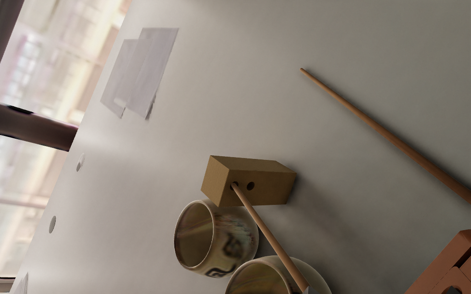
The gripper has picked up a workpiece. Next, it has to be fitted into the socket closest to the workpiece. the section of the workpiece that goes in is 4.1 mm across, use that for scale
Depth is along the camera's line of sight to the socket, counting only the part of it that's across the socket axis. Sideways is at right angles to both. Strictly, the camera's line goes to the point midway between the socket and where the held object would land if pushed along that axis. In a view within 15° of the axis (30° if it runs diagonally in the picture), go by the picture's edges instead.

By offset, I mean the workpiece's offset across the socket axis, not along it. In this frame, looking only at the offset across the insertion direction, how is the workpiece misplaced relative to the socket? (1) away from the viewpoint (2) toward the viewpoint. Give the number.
2
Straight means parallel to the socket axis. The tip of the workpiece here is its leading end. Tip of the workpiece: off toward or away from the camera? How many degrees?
Away, 3.7°
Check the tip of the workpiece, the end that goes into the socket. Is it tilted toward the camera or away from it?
Away from it
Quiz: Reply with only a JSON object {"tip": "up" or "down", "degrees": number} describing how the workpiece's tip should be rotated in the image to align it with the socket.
{"tip": "down", "degrees": 10.7}
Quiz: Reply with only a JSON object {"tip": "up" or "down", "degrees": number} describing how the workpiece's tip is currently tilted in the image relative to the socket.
{"tip": "up", "degrees": 10.7}
